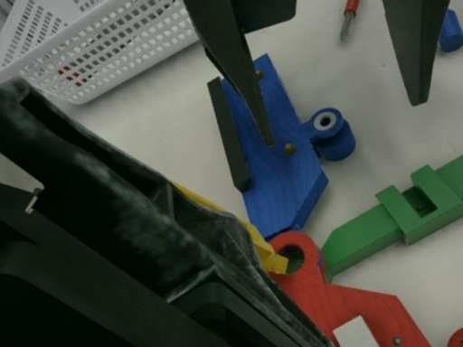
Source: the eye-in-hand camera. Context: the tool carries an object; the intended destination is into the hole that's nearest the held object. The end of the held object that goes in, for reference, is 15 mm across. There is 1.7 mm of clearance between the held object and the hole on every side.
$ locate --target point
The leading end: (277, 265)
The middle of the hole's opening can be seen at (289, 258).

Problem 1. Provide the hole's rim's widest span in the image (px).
32 px
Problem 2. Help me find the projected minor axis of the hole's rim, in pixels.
28 px
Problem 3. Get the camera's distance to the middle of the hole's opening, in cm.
24.1 cm
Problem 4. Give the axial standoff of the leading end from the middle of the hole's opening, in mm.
10.3 mm
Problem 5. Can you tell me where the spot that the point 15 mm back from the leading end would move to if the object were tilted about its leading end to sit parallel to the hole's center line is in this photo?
(266, 256)
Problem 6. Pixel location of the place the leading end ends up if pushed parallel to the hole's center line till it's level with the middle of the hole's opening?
(284, 271)
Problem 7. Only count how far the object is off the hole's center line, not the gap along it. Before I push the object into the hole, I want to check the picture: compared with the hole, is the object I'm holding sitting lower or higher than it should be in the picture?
lower
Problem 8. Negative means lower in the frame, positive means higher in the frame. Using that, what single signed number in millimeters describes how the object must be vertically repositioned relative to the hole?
+7.4 mm
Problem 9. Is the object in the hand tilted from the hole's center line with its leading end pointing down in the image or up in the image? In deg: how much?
up, 5.8°
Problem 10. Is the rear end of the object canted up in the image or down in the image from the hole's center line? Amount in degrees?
down, 5.8°
